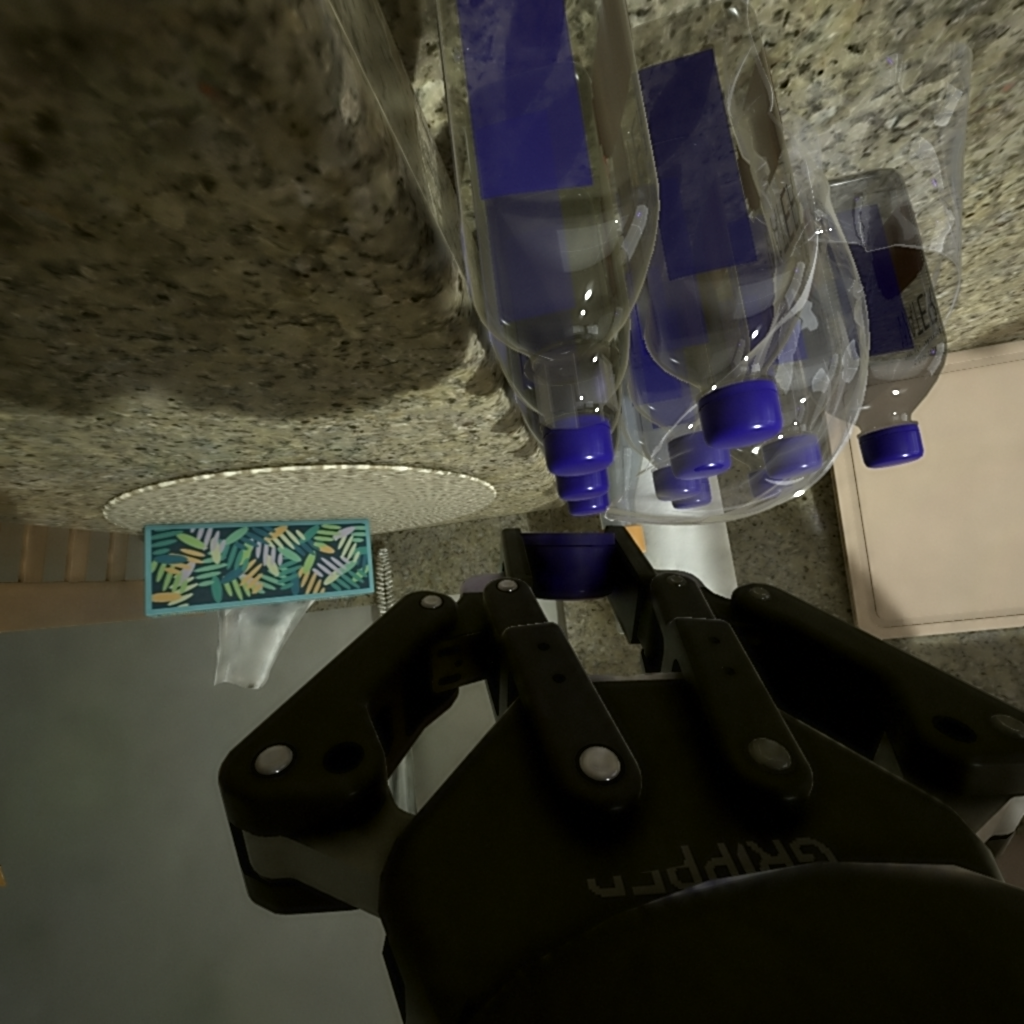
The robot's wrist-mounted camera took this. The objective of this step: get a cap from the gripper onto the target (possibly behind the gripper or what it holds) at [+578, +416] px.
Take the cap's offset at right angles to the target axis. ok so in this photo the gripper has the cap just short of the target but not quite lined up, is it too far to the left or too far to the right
too far to the left
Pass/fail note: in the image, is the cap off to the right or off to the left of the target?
Off to the left
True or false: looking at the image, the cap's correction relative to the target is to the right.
True
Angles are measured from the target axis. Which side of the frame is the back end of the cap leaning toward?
Left
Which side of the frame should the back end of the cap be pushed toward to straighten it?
Right
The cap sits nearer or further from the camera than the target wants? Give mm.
Further, 1.9 mm.
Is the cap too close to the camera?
No.
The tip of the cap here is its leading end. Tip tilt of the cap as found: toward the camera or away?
As found, the tip is tilted 5° toward the camera.
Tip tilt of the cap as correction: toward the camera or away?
As correction, the tip should be tilted 5° away from the camera.
